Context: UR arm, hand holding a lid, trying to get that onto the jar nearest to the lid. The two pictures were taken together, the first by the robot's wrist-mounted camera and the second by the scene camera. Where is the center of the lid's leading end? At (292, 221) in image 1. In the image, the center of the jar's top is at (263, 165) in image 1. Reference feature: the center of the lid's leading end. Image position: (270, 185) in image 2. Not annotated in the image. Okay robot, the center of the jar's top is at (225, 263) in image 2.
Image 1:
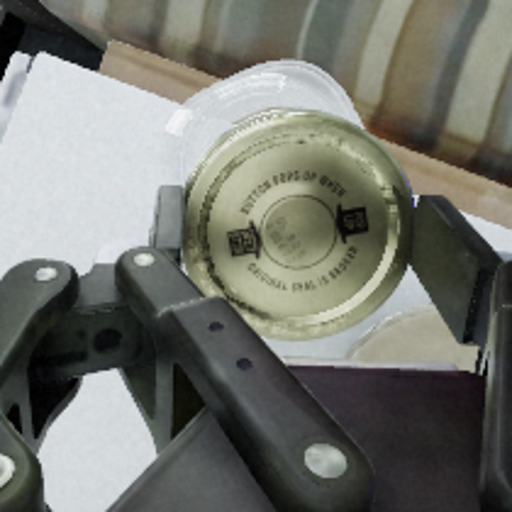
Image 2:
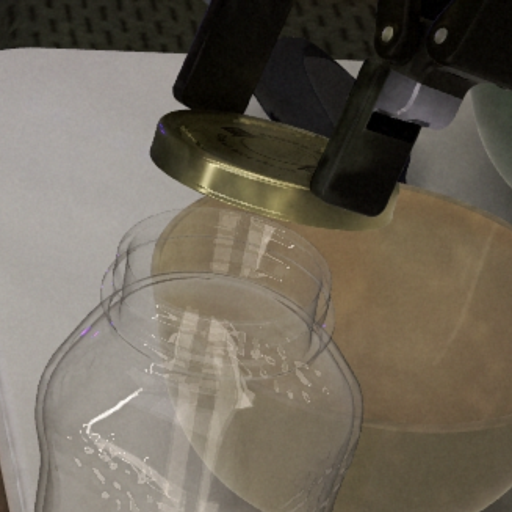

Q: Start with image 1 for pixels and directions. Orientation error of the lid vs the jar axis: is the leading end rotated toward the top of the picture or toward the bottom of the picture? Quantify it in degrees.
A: Up, 14°
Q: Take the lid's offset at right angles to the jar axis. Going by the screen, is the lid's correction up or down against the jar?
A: The correction is up on the screen.
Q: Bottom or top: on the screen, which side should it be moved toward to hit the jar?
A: top
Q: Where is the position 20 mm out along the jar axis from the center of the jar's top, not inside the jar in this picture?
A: (260, 162)
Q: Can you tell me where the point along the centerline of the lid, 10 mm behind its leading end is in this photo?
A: (298, 232)
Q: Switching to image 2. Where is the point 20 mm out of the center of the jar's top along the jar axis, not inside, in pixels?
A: (237, 198)
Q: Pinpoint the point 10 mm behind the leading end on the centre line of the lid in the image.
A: (280, 150)
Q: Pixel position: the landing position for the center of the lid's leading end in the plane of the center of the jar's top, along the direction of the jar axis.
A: (261, 234)
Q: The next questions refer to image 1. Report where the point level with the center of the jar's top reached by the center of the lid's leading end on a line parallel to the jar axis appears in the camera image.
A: (292, 218)
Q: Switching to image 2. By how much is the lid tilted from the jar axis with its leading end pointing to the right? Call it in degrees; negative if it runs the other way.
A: -5
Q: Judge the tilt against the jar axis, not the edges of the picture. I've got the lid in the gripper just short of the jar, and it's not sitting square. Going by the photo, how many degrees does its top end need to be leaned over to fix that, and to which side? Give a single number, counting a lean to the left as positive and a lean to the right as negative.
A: 5°
